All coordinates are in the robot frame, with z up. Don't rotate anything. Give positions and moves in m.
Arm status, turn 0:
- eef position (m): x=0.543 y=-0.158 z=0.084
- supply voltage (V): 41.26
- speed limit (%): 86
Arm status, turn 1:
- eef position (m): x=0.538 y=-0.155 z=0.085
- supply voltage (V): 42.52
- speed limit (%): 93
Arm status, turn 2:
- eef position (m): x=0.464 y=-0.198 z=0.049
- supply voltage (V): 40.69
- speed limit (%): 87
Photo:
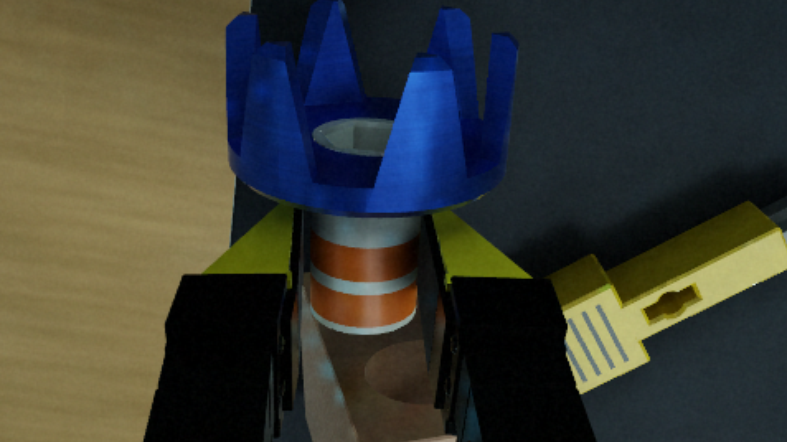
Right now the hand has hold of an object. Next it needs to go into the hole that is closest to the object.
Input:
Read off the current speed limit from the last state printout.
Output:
87%
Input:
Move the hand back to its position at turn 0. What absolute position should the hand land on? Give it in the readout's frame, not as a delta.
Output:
x=0.543 y=-0.158 z=0.084
